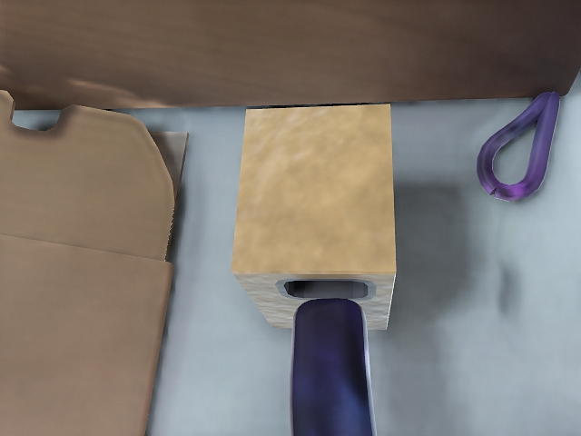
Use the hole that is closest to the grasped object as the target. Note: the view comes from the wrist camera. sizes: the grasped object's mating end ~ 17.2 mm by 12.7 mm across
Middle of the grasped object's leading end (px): (328, 303)
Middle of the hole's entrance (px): (326, 290)
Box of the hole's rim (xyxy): [283, 280, 368, 298]
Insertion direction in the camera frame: [0.05, -0.92, 0.40]
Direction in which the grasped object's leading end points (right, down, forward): [0.00, -0.86, 0.52]
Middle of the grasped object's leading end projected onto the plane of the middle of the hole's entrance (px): (328, 294)

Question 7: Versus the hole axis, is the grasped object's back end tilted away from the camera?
No

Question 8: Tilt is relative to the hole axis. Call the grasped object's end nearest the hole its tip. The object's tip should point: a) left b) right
b

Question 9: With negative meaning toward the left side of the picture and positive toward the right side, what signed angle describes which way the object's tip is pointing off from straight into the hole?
-3°

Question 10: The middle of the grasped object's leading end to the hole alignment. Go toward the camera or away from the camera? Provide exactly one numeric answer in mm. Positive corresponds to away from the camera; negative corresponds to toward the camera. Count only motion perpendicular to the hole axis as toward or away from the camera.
-3.3

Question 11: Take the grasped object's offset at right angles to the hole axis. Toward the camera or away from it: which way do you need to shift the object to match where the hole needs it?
Toward
